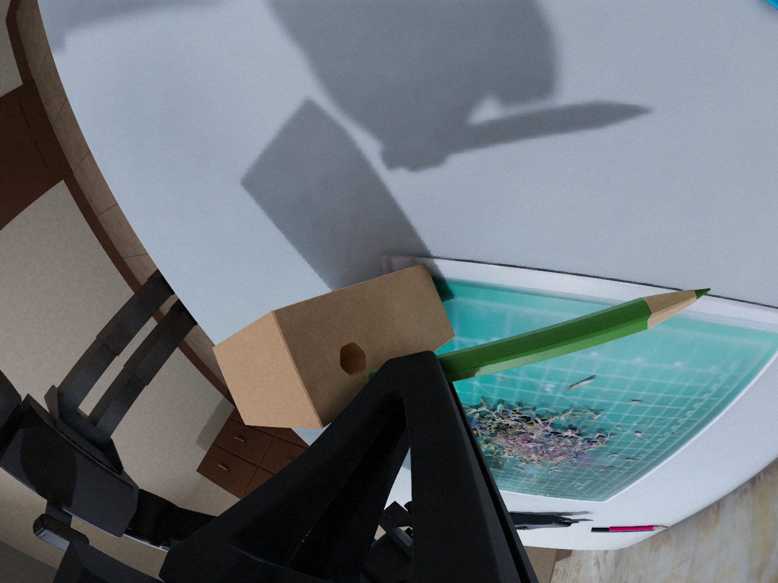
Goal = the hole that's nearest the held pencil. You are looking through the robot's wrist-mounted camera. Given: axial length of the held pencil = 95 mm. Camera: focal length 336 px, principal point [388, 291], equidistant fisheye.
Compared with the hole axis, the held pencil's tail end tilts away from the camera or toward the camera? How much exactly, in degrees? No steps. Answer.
away, 15°
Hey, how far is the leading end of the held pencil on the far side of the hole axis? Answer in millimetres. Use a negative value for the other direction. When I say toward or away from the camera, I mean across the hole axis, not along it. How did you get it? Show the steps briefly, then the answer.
Leading end at [374, 382], hole at [353, 359]
Gap along the axis ≈ 5.5 mm
Pushed straight in, it lands at [362, 384]
Its miss has a component of 4.0 px away from the camera
Scale that way ≈ 2.5 px/mm
Offset = 4.0 / 2.5 = 1.6 mm
=> +1.6
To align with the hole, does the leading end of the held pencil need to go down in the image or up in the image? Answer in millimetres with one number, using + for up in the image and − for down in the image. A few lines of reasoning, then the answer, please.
Leading end at [374, 382], hole at [353, 359]
Gap along the axis ≈ 5.5 mm
Pushed straight in, it lands at [362, 384]
Its miss has a component of 26.1 px down in the image
Scale that way ≈ 3.26 px/mm
Offset = 26.1 / 3.26 = 8.0 mm
=> +8.0
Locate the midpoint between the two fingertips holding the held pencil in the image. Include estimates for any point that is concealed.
[418, 367]
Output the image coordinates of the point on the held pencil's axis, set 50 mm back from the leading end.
[548, 342]
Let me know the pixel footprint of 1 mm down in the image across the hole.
3.3
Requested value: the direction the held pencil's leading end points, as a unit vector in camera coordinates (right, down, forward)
[-0.85, 0.28, 0.44]
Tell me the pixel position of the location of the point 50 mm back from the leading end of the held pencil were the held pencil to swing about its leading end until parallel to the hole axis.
[539, 347]
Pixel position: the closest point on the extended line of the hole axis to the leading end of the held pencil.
[365, 356]
